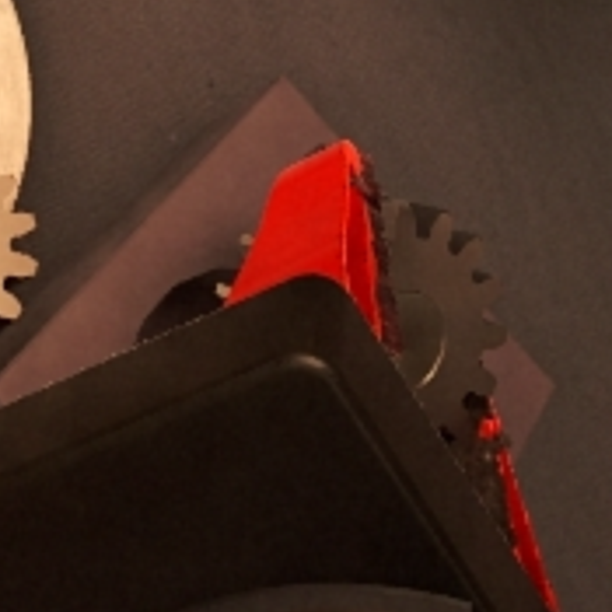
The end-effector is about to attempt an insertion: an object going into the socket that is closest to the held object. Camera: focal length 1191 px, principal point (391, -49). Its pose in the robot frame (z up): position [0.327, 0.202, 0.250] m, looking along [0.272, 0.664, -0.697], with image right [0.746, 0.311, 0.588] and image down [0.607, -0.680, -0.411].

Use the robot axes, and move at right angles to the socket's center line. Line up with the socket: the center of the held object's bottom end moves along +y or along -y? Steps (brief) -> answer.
Move toward the bottom of the picture ≈ 9.1 mm, along [0.71, -0.71, 0.00]
Move to the far side ≈ -2.2 mm, along [0.71, 0.71, 0.00]
y: 9.1 × -0.71 + -2.2 × 0.71 = -8.0 mm
=> -y
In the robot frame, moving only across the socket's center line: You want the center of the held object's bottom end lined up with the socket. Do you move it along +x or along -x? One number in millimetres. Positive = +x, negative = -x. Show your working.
Move toward the bottom of the picture ≈ 9.1 mm, along [0.71, -0.71, 0.00]
Move to the far side ≈ -2.2 mm, along [0.71, 0.71, 0.00]
x: 9.1 × 0.71 + -2.2 × 0.71 = 4.9 mm
=> +4.9
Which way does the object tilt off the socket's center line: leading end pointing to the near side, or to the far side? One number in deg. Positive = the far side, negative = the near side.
+7
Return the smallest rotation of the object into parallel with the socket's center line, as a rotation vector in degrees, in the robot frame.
[-19, -10, 0]
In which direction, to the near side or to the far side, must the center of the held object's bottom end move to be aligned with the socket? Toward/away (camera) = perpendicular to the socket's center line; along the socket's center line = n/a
near side
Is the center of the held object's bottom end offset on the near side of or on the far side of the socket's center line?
far side
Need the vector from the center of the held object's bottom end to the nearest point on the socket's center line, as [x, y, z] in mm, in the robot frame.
[4.8, -8.0, 0.0]
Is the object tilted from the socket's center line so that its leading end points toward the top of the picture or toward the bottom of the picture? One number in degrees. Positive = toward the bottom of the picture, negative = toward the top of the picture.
-21
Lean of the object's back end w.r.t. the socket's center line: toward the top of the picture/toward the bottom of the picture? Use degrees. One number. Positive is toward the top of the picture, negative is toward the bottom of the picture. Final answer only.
-21
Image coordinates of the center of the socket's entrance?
(239, 392)
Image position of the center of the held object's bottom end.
(320, 310)
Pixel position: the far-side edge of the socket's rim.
(336, 358)
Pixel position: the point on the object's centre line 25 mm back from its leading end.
(404, 341)
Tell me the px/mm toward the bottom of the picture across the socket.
5.6
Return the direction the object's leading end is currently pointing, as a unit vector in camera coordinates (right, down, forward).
[-0.58, 0.05, 0.82]
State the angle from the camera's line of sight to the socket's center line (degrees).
31 degrees
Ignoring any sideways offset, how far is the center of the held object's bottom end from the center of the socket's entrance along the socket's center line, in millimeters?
29.2 mm
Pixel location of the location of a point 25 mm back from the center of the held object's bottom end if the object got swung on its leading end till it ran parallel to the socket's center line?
(406, 278)
